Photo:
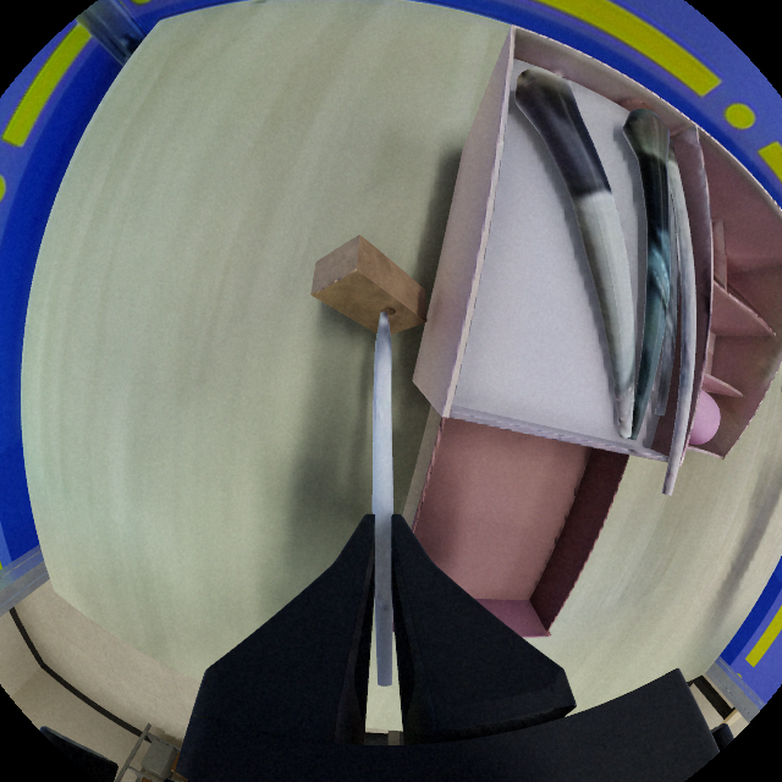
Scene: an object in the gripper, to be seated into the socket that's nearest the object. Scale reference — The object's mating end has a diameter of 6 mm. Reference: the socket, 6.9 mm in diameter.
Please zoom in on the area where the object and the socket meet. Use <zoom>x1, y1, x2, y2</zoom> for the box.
<zoom>330, 260, 460, 390</zoom>
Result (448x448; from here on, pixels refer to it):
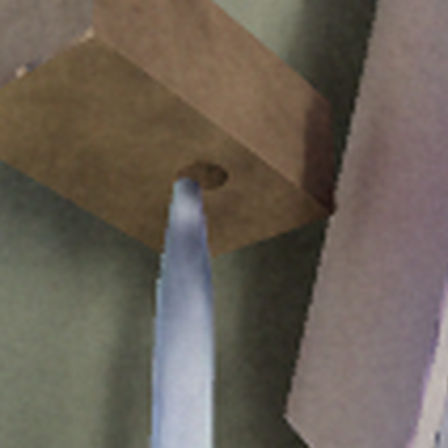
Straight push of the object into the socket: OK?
Not yet. Swing the object's tail end 6° to the far side, pivoting on its leading end. Move the object 2.0 mm right and 7.9 mm to the far side. Then push it straight in.
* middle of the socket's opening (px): [202, 176]
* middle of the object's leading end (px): [187, 186]
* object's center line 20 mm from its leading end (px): [185, 324]
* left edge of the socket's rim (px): [176, 176]
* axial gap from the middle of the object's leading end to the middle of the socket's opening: 6.6 mm
